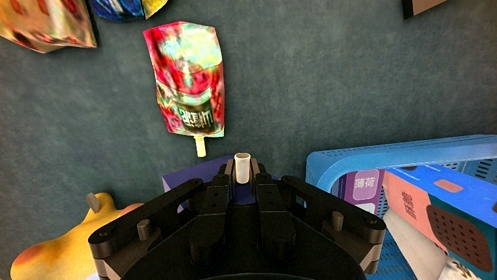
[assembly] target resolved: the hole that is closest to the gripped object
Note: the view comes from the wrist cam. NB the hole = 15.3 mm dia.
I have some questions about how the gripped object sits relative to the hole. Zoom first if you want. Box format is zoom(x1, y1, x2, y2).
zoom(190, 120, 290, 220)
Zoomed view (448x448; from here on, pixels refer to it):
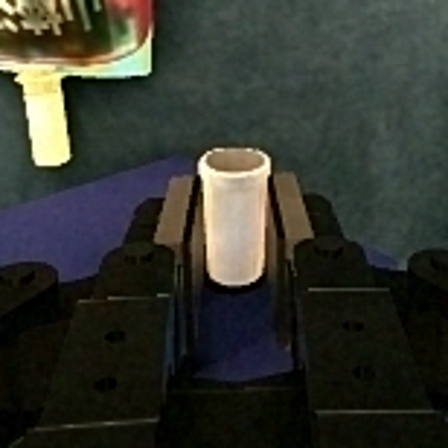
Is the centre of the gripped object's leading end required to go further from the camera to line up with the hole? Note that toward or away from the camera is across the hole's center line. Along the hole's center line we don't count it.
yes
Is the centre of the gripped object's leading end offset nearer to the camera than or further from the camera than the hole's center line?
nearer
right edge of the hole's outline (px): [265, 275]
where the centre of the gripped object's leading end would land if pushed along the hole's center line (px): [235, 289]
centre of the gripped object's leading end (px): [235, 271]
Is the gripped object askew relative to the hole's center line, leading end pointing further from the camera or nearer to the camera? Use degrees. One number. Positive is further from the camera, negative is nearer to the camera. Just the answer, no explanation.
2
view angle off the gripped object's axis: 56°
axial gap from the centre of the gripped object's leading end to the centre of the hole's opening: 5 mm
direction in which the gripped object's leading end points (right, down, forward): [-0.01, 0.95, 0.32]
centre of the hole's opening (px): [233, 276]
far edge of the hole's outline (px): [233, 259]
